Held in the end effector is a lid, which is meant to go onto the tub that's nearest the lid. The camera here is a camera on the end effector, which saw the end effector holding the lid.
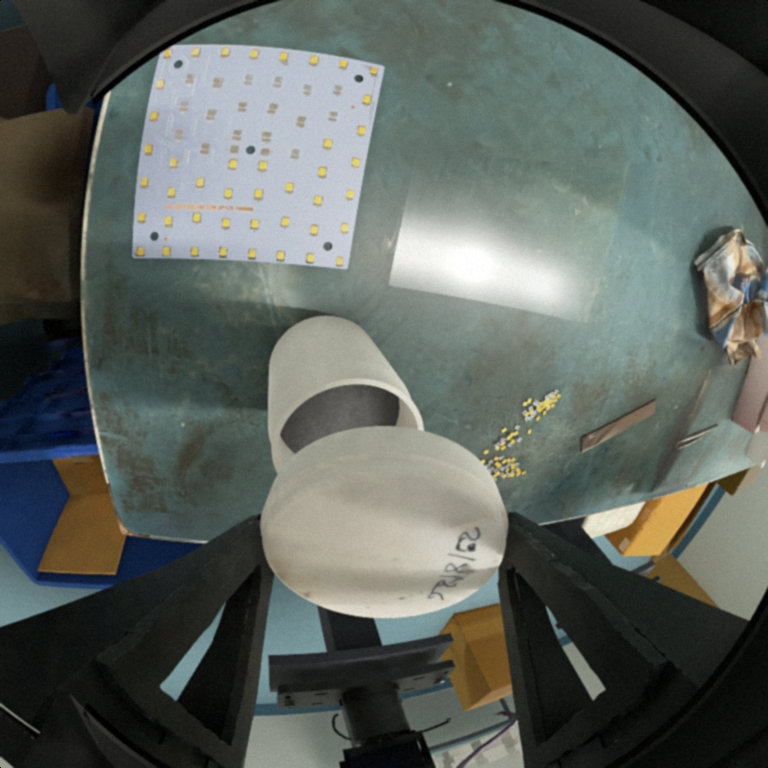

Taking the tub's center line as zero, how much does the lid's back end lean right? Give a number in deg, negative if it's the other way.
-15.4
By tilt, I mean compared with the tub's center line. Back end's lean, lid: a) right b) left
b
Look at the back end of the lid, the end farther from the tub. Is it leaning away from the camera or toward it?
Toward it
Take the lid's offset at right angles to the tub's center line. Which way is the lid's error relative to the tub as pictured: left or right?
Right
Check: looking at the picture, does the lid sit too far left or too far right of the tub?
Too far right
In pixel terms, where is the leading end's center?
(384, 519)
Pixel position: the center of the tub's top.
(350, 449)
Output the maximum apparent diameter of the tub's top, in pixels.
154 px
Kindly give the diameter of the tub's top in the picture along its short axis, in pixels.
122 px
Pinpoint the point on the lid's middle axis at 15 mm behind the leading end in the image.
(384, 563)
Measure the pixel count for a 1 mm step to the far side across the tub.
2.3
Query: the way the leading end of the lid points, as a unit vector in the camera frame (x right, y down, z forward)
[0.01, -0.46, 0.89]
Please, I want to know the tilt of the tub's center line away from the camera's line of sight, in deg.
38.3°
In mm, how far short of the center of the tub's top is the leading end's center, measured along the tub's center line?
33.6 mm
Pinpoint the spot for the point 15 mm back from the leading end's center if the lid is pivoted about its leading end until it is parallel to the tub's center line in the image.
(400, 561)
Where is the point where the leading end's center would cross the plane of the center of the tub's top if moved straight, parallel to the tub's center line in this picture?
(357, 447)
